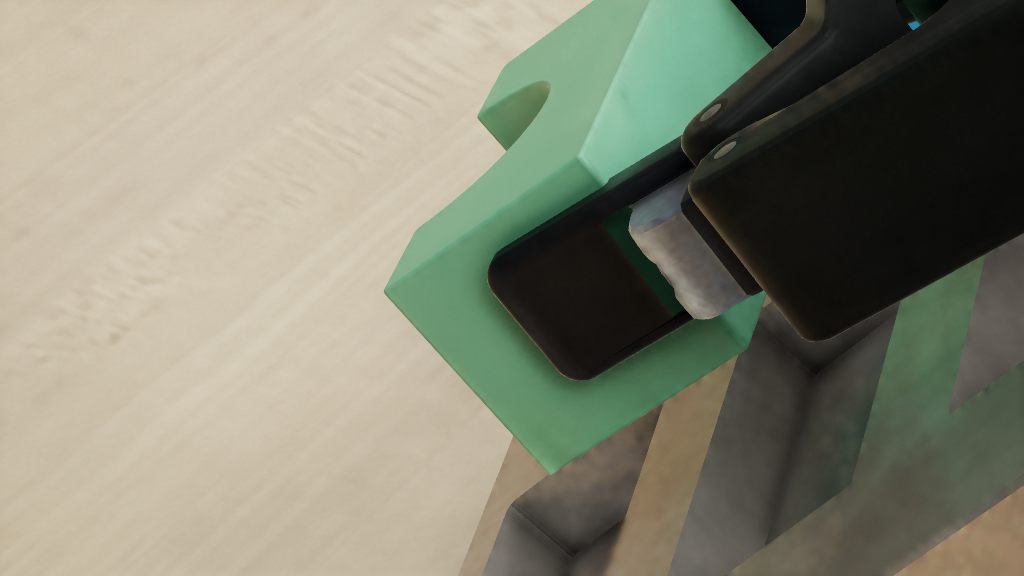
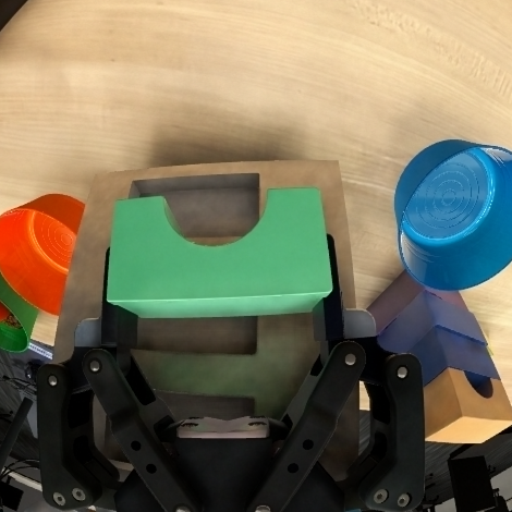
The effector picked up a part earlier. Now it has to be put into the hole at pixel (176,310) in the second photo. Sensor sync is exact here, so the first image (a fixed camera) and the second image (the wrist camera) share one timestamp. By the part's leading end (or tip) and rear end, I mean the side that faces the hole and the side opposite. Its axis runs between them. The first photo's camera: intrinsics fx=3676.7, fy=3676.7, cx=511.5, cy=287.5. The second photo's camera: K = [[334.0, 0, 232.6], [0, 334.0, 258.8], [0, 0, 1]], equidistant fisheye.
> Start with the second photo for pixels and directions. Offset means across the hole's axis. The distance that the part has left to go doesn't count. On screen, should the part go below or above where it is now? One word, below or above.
below
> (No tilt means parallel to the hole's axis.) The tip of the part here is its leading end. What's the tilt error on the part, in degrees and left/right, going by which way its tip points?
3° left
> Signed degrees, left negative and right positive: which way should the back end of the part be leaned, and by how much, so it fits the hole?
-3°
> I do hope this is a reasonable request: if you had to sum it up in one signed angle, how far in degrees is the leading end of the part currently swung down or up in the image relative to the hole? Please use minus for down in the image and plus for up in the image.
+6°
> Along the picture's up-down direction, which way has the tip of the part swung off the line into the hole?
Upward
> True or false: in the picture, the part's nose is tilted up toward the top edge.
True
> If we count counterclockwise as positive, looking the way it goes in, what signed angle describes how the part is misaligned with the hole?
4°
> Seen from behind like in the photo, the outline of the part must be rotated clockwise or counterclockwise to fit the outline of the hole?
clockwise
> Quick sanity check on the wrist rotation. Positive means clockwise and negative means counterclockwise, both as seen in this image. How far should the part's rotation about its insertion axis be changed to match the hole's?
4°
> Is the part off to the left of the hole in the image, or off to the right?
It's off to the right.
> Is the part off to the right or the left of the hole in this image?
The right
